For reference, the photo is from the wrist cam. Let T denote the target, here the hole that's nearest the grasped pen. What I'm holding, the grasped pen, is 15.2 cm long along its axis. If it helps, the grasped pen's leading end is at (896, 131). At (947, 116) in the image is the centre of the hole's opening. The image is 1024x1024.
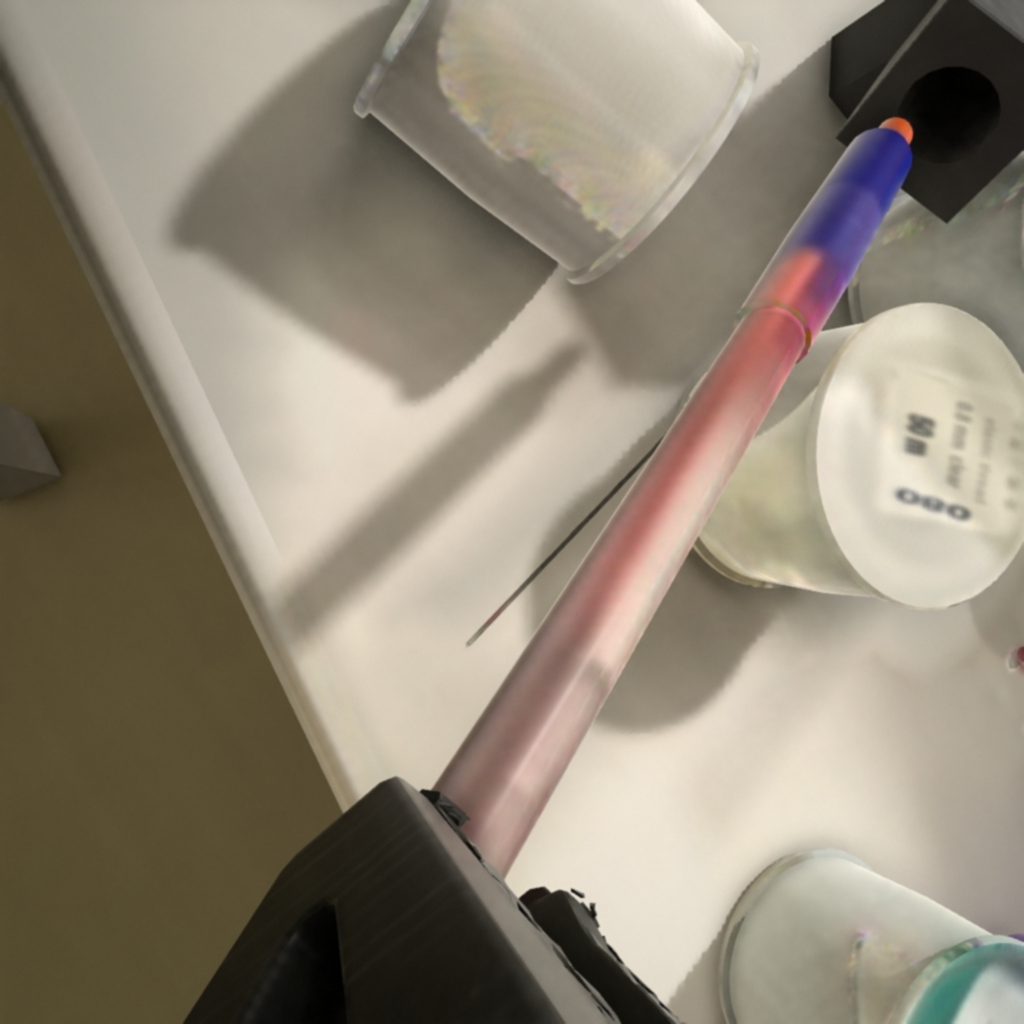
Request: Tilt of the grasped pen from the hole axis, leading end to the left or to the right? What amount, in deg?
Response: 0°
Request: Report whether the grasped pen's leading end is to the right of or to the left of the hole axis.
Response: left
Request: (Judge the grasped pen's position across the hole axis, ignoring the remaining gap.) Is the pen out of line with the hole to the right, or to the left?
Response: left
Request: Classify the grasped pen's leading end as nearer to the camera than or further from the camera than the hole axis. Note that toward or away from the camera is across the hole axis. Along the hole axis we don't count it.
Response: further
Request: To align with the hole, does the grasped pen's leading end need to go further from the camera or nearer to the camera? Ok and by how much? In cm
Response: nearer, 0.1 cm
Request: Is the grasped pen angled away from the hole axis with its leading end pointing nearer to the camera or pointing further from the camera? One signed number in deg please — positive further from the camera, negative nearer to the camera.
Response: 1
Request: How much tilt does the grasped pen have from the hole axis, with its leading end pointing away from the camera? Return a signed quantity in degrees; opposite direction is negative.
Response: 1
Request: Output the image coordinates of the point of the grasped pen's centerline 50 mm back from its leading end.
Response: (804, 282)
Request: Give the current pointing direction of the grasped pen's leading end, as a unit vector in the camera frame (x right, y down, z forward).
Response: [0.49, -0.65, 0.58]
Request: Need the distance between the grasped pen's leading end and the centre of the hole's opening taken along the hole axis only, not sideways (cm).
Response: 0.9 cm
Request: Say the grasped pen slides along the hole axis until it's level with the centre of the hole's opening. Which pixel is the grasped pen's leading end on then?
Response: (910, 109)
